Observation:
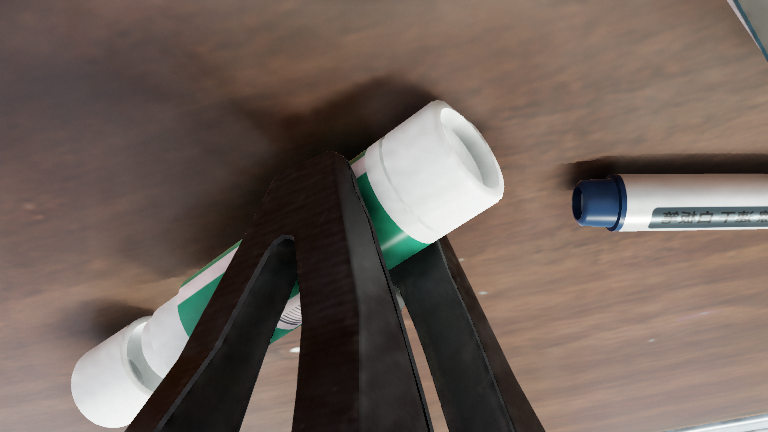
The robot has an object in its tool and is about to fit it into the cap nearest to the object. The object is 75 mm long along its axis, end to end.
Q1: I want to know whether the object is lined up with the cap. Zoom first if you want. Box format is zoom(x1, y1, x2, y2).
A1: zoom(40, 222, 250, 432)
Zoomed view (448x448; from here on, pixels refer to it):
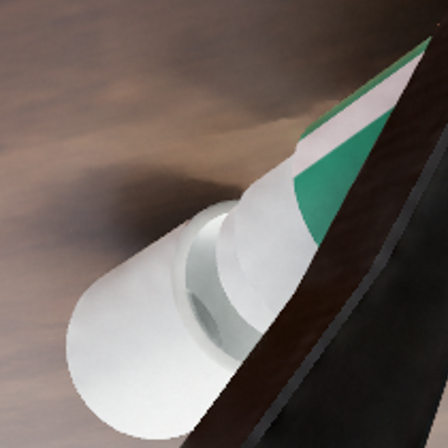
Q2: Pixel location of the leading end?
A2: (276, 274)
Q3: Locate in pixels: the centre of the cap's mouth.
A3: (258, 288)
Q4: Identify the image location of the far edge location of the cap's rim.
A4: (313, 255)
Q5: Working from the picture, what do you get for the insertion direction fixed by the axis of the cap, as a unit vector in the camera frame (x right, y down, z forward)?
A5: [-0.72, 0.43, 0.54]
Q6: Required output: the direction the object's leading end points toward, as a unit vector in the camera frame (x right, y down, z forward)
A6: [-0.75, 0.50, 0.44]
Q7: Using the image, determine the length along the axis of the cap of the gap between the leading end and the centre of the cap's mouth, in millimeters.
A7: 14.5
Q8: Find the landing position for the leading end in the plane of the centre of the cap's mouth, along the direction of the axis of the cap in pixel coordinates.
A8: (191, 325)
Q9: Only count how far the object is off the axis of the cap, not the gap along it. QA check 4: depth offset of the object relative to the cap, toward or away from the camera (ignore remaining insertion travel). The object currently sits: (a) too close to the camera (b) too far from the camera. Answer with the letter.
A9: a
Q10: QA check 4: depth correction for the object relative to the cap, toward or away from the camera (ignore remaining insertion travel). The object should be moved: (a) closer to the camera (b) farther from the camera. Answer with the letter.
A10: b
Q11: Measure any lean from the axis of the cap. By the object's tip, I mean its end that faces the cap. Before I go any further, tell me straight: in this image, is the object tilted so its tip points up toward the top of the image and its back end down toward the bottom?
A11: No
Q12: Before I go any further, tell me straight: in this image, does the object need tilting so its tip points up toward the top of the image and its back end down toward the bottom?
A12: Yes
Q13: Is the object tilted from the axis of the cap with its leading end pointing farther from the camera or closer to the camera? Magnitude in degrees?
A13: 7 deg closer
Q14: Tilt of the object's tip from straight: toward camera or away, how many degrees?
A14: Toward, 7°
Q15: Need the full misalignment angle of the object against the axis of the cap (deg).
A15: 7
